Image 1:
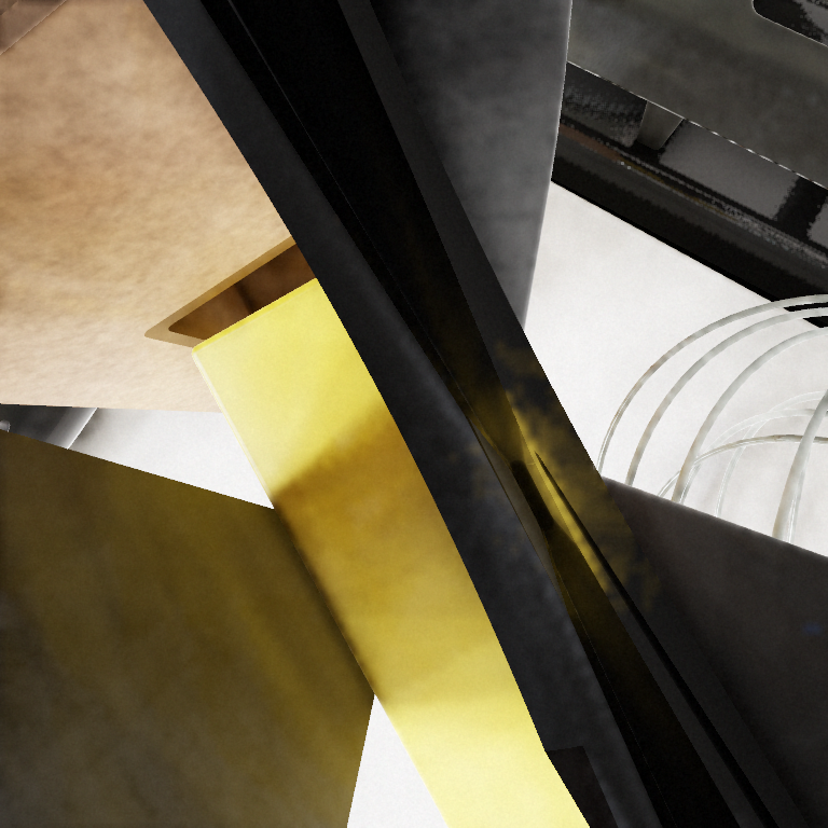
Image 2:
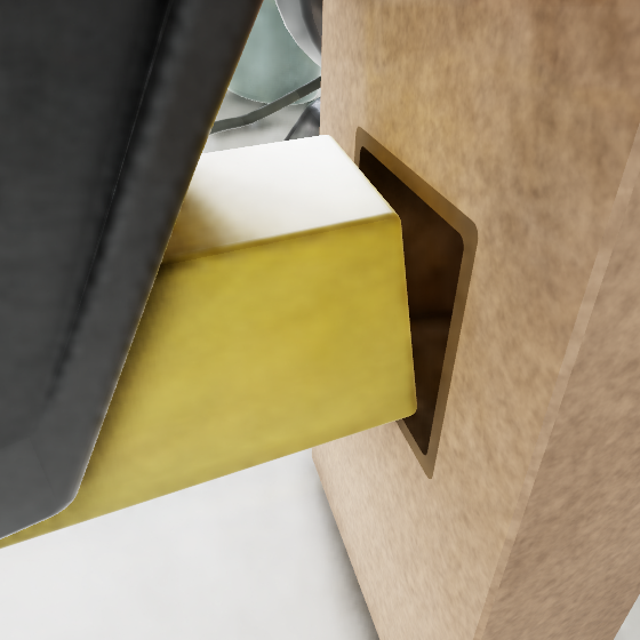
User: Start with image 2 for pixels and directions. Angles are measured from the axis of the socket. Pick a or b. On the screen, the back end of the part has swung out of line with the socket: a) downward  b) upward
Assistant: a

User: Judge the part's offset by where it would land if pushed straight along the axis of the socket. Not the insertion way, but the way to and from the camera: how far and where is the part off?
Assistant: 3 mm too close to the camera

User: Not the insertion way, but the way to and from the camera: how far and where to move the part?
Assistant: 3 mm farther from the camera

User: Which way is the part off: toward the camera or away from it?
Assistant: Toward the camera, 3 mm.

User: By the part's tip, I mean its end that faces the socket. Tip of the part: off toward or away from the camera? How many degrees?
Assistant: Toward, 8°

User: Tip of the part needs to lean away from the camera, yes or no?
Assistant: Yes

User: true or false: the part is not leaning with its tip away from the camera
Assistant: true

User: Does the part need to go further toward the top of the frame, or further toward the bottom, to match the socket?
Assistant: Further toward the bottom
